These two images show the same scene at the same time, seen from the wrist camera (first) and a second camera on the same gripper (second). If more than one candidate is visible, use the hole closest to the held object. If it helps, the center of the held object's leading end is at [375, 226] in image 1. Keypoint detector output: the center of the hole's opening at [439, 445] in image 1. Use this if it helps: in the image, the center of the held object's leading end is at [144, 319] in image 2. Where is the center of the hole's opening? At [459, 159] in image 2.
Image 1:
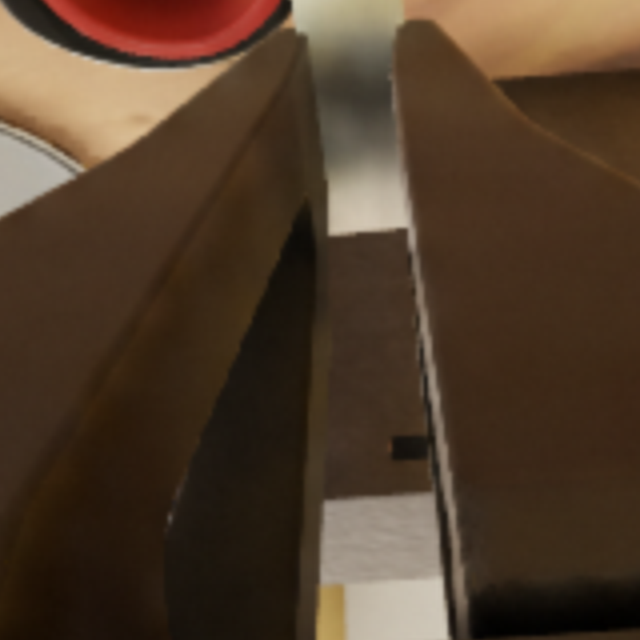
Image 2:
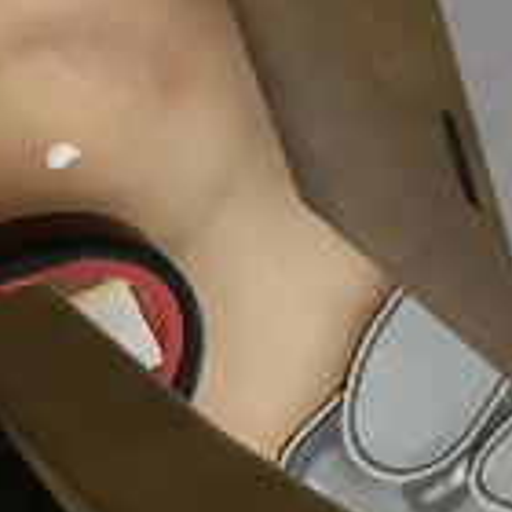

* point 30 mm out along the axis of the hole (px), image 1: [429, 282]
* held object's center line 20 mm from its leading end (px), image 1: [350, 38]
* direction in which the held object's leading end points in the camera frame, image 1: [0.08, 0.81, 0.58]
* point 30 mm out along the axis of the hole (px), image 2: [126, 343]
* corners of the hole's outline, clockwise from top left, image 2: [436, 104], [453, 115], [482, 212], [465, 200]
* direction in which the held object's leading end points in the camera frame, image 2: [0.92, -0.39, -0.05]
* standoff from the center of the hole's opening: 26.7 mm
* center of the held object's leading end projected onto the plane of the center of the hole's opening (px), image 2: [422, 166]
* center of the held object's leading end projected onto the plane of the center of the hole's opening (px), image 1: [391, 374]
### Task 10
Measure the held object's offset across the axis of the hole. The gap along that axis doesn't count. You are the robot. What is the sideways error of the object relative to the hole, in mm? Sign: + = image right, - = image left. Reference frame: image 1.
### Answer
-4.1 mm
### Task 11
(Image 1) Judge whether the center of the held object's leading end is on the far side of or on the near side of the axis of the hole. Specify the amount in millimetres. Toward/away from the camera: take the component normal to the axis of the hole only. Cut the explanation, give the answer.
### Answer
far side, 7.9 mm
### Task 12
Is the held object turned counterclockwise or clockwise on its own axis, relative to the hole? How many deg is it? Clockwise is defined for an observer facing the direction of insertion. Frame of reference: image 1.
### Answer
clockwise, 1°
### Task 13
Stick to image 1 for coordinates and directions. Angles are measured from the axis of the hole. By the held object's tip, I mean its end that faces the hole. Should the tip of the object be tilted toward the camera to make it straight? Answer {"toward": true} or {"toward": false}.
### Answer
{"toward": false}
